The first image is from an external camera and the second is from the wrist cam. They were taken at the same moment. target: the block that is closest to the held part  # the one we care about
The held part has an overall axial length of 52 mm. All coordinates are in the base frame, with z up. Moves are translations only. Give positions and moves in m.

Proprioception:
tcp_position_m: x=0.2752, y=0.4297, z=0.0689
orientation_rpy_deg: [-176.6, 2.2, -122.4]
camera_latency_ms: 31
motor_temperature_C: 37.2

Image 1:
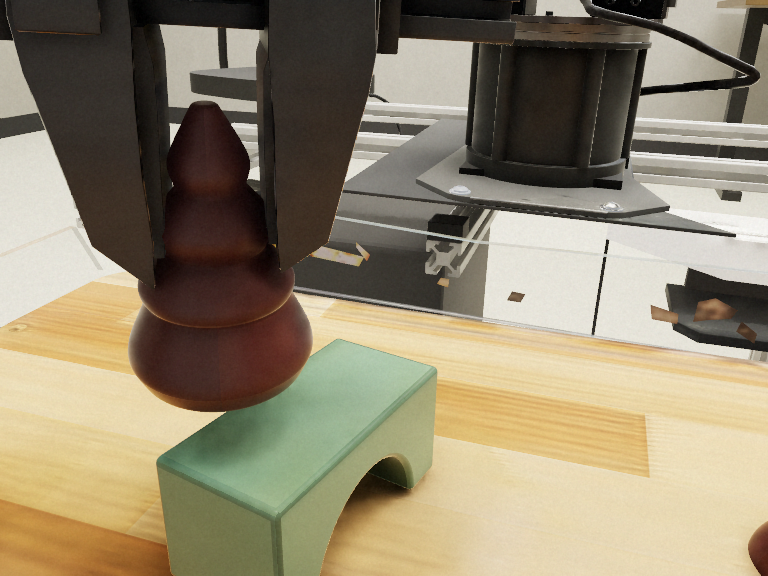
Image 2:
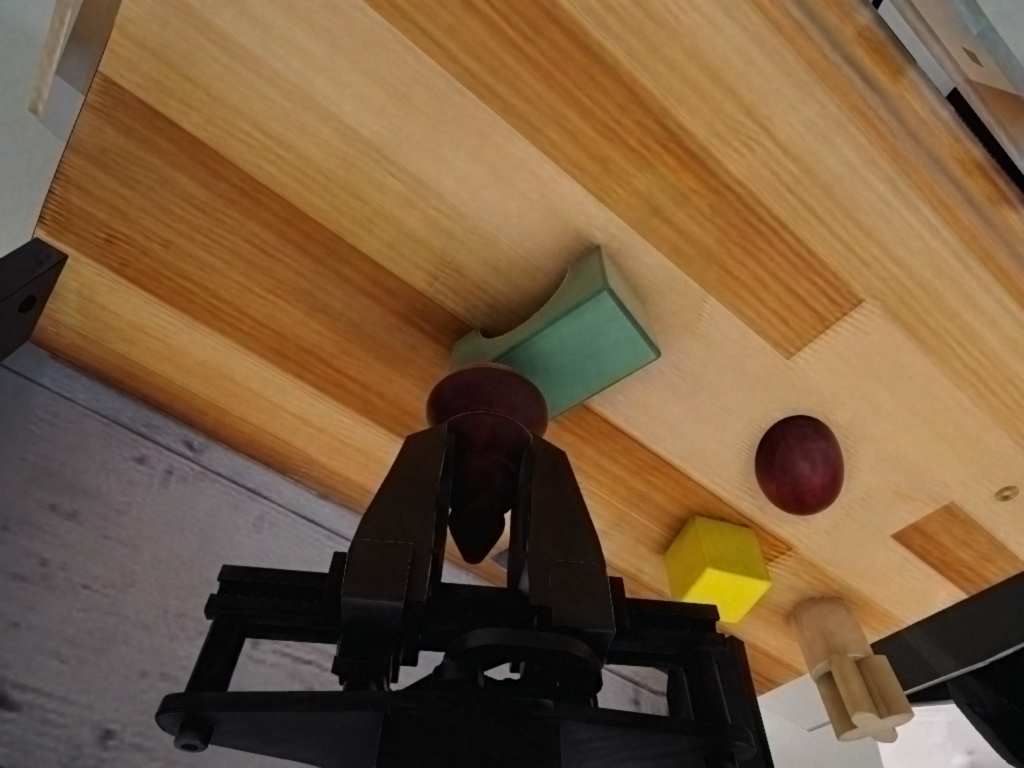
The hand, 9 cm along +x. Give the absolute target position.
x=0.3652, y=0.4297, z=0.0689
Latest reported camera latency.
31 ms
